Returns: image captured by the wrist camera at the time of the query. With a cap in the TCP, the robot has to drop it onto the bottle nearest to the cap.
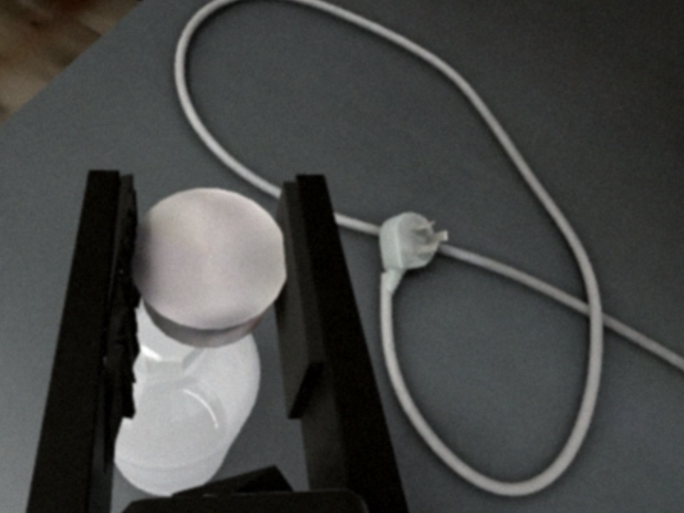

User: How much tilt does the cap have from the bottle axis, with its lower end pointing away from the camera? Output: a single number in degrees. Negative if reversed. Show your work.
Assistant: If it were straight, the cap would be seen about 24° from end-on
It's seen about 25° from end-on
Its top leans 25 - 24 = 1° further from the camera, so its lower end points nearer to the camera
=> -1

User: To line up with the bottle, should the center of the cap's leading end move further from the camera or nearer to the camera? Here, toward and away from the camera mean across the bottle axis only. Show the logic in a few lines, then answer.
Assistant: Lower end at (206, 286), bottle at (164, 320)
Gap along the axis ≈ 32.1 mm
Pushed straight on, it lands at (201, 331)
Its miss has a component of 10.3 px nearer to the camera
Scale that way ≈ 3.21 px/mm
Offset = 10.3 / 3.21 = 3.2 mm
=> further

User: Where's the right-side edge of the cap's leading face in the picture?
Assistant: (271, 287)

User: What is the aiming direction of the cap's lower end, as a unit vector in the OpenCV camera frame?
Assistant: [-0.11, 0.44, 0.89]

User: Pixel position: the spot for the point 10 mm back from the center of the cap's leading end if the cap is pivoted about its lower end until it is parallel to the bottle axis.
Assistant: (208, 268)

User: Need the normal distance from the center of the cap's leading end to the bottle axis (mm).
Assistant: 11.4 mm
